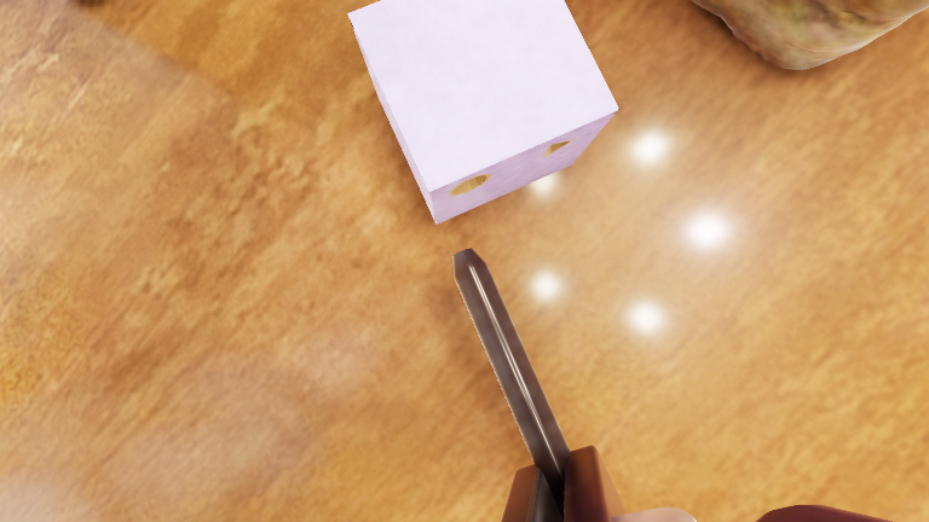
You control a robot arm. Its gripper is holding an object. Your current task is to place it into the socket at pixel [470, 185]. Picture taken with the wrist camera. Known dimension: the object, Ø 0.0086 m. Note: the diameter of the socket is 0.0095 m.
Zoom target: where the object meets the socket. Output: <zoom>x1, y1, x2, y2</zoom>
<zoom>230, 120, 520, 410</zoom>
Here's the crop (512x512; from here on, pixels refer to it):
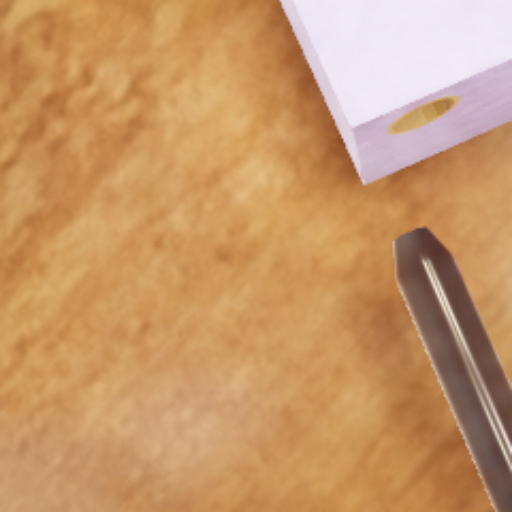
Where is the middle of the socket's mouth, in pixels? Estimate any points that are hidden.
(423, 115)
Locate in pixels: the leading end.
(409, 234)
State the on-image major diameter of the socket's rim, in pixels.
69 px
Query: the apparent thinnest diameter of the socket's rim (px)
17 px
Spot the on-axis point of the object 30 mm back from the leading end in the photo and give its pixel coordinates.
(499, 438)
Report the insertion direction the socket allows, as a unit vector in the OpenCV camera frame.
[-0.41, -0.91, 0.08]
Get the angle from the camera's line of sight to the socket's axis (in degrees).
76 deg
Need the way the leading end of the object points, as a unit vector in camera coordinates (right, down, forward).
[-0.40, -0.90, 0.16]
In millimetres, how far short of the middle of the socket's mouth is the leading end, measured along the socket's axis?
15 mm
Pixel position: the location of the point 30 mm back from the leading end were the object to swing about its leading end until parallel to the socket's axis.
(500, 434)
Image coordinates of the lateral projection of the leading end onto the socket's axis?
(466, 208)
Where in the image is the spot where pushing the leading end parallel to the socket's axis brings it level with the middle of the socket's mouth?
(367, 141)
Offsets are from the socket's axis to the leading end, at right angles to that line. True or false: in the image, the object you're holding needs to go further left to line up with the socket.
False
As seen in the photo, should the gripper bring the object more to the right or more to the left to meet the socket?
It should bring it more to the right.
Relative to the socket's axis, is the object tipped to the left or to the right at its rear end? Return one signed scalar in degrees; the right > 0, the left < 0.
-1
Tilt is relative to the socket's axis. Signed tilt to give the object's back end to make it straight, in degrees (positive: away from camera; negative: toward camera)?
+4°
